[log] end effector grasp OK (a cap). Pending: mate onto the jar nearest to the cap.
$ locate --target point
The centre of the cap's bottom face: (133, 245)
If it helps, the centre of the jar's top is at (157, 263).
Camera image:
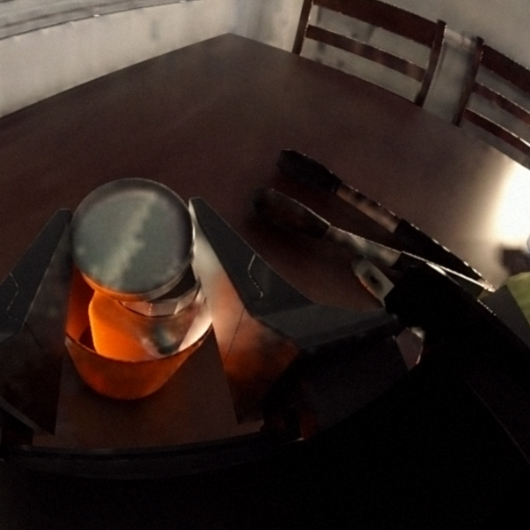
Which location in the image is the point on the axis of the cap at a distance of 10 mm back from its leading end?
(131, 234)
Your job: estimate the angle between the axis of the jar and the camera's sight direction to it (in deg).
38°
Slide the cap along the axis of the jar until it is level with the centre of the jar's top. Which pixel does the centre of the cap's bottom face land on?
(131, 259)
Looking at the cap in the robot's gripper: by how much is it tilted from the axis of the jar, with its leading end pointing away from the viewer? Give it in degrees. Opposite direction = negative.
+20
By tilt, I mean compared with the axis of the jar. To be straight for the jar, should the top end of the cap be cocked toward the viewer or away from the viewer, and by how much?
Away from the viewer, 20°
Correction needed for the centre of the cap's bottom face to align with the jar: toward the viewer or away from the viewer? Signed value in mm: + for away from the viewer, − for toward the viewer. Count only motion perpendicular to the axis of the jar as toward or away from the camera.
0
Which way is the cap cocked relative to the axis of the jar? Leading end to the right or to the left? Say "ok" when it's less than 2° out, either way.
Right
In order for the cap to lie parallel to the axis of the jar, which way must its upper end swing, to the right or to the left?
Right
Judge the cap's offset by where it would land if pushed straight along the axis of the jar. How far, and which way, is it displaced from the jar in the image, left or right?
10 mm left
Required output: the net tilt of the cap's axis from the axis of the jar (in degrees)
20°
